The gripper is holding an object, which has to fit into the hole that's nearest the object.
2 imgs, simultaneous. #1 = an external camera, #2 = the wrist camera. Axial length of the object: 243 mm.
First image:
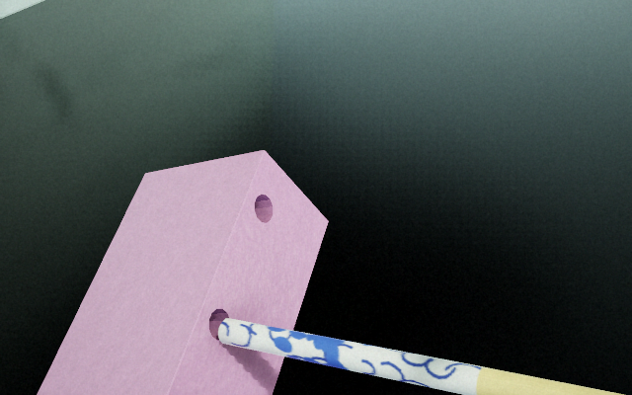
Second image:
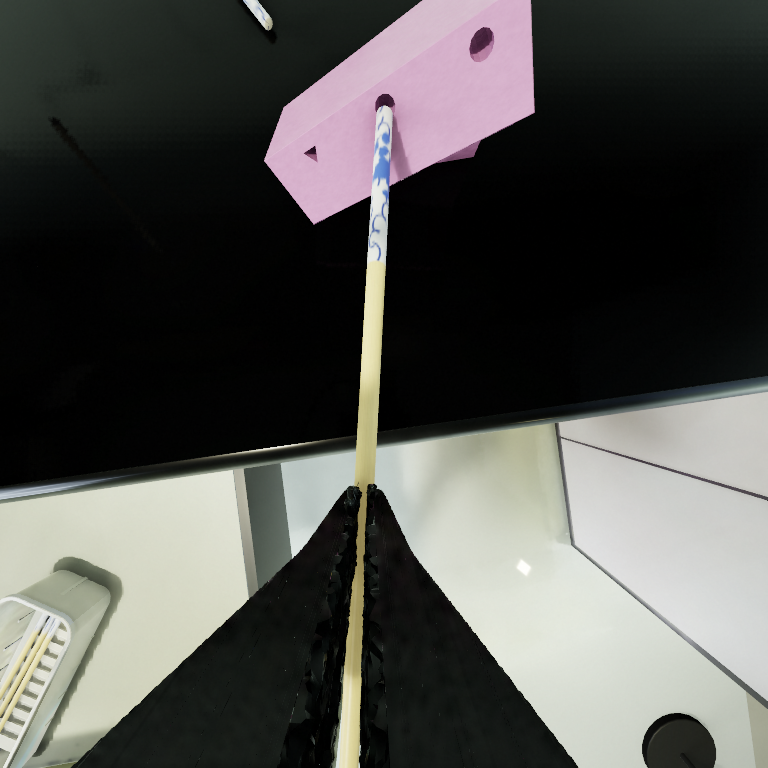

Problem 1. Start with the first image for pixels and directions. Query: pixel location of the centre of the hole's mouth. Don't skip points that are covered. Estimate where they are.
(219, 324)
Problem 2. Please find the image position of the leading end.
(223, 330)
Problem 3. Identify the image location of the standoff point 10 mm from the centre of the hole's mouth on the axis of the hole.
(246, 323)
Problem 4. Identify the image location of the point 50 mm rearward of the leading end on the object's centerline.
(385, 362)
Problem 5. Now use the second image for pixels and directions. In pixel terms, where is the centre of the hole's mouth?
(385, 107)
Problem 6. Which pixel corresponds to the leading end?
(384, 113)
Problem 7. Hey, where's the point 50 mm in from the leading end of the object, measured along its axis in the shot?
(379, 210)
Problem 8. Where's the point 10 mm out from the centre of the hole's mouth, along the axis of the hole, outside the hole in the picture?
(384, 119)
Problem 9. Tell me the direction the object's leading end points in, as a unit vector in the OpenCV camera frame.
[0.04, -0.98, 0.21]
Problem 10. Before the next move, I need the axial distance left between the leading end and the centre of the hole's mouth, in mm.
0.7 mm
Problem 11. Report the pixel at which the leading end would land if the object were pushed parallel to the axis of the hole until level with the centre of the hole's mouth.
(384, 112)
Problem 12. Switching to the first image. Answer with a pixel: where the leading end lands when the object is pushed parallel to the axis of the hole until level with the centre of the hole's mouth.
(221, 330)
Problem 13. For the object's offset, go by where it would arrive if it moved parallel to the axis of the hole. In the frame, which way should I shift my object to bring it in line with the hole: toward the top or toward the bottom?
top
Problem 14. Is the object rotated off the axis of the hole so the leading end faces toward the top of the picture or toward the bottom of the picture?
Up
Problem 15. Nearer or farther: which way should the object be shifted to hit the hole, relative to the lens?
Nearer
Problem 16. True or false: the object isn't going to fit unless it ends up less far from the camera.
True
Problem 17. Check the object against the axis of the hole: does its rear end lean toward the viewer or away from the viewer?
Away
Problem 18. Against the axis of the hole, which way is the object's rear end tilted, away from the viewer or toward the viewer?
Away
